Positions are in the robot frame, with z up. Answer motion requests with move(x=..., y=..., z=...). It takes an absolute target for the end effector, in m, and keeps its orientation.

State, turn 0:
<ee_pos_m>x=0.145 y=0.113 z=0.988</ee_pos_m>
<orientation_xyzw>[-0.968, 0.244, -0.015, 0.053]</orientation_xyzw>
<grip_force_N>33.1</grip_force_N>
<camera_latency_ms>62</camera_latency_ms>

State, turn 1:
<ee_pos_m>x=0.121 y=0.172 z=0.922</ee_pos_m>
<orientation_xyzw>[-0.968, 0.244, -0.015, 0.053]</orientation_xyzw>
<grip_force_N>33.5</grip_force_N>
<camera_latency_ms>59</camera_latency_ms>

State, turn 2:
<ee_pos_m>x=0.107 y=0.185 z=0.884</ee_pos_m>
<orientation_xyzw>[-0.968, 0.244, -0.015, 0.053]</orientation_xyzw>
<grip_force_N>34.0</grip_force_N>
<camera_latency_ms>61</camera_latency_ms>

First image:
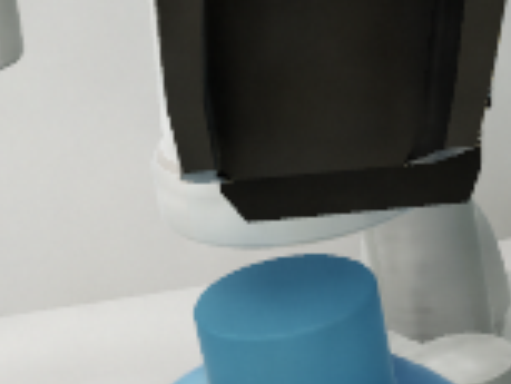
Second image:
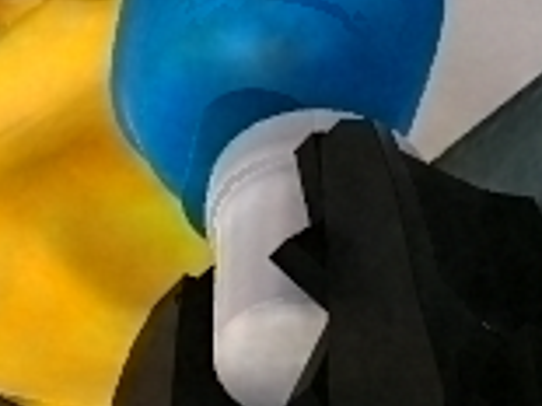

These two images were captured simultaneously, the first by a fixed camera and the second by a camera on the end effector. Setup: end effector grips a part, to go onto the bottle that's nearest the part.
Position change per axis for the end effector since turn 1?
x=-0.014 y=0.013 z=-0.038
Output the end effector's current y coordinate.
0.185
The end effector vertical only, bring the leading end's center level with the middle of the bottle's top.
move(x=0.107, y=0.185, z=0.880)
